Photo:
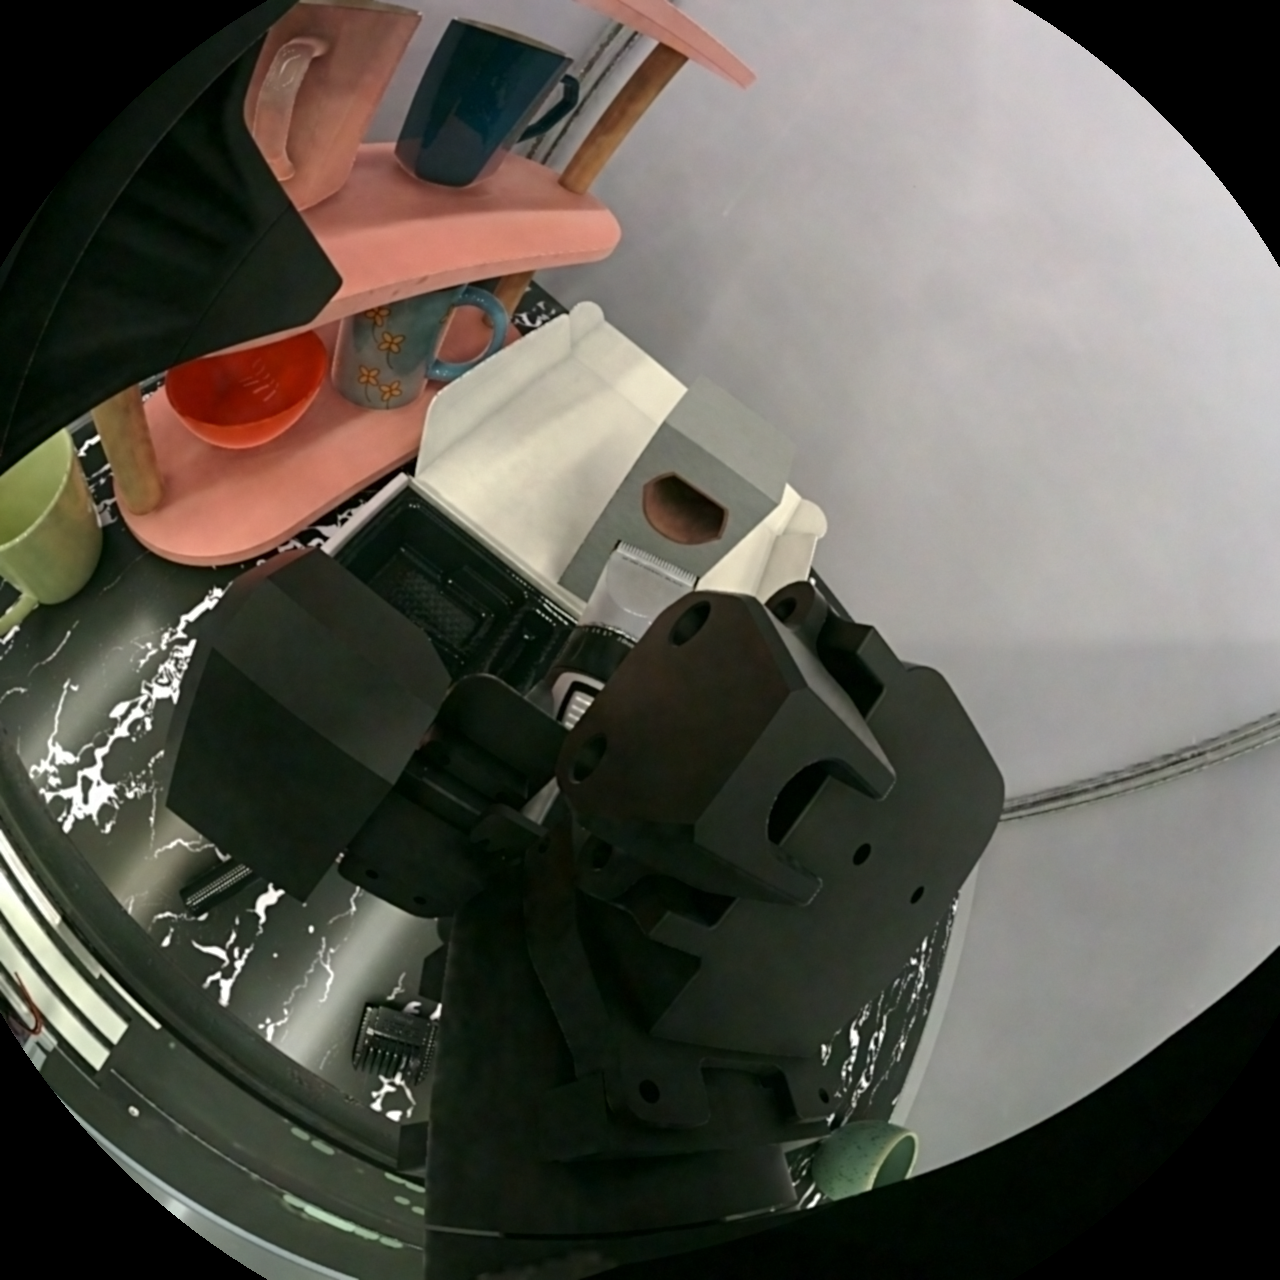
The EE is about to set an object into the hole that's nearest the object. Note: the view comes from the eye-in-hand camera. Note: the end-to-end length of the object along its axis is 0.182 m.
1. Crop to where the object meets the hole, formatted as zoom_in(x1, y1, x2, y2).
zoom_in(440, 430, 970, 960)
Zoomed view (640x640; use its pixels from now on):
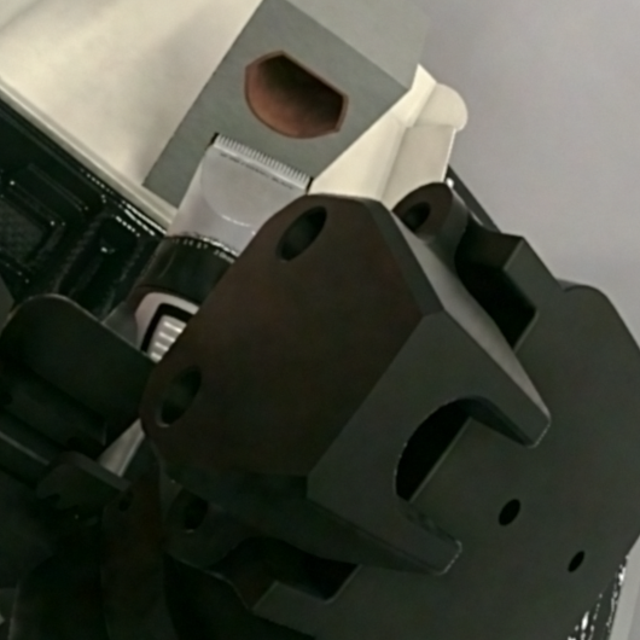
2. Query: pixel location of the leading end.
(265, 153)
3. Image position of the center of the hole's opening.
(293, 98)
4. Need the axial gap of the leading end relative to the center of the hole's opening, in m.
0.032
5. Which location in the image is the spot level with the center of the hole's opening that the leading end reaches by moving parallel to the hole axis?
(290, 106)
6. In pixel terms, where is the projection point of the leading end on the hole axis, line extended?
(268, 145)
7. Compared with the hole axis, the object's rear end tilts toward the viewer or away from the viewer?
away
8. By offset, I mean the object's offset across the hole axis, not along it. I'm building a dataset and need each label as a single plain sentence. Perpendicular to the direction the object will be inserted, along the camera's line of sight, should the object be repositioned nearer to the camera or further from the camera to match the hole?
It should be repositioned nearer to the camera.
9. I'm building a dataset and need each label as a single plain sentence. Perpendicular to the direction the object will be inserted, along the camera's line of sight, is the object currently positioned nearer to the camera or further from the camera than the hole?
It is positioned further from the camera.
